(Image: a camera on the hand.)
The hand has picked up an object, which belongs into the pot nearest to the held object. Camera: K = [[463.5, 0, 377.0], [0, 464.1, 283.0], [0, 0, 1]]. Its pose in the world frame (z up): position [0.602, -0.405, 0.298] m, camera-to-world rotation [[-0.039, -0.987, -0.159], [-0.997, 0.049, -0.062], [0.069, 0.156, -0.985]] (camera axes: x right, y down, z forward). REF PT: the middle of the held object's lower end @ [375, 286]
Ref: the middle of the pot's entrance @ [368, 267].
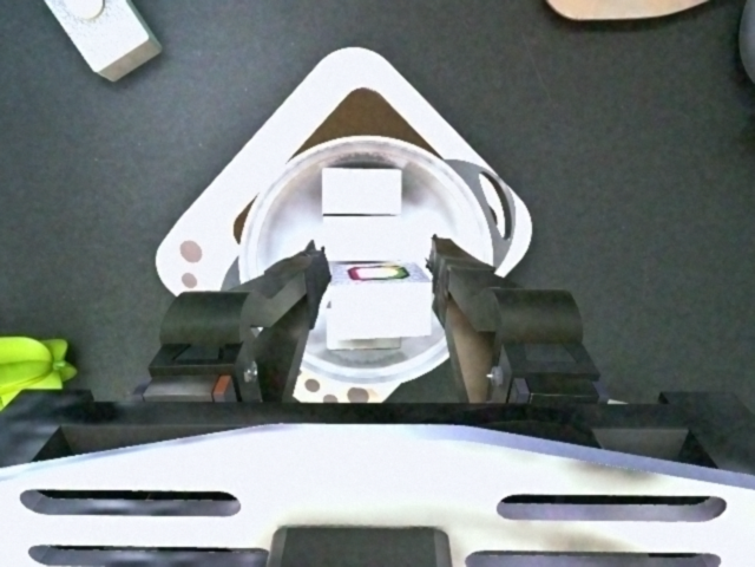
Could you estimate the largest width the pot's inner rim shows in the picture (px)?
245 px
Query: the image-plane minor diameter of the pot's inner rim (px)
242 px
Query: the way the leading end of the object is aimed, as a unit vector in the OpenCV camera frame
[-0.09, -0.24, 0.97]
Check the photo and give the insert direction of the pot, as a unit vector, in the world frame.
[0.00, 0.00, -1.00]
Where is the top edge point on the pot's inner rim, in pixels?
[367, 139]
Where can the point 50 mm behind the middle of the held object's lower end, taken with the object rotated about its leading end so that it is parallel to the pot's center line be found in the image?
[384, 310]
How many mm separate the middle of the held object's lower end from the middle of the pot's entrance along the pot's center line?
Unclear from nearly end-on: probably 0 to 17 mm. A look from the side would settle it.
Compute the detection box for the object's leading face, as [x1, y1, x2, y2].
[333, 262, 416, 310]
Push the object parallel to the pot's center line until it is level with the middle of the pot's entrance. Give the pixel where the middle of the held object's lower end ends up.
[374, 284]
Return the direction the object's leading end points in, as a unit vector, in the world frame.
[0.09, 0.02, -1.00]
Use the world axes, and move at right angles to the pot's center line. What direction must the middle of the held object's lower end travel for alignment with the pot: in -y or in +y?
+y
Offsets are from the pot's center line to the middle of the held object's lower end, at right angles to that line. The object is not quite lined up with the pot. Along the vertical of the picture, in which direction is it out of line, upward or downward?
Downward
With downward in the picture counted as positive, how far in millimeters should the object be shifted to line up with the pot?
-8 mm
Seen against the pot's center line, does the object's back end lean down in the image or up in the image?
down
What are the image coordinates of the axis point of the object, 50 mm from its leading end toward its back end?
[387, 323]
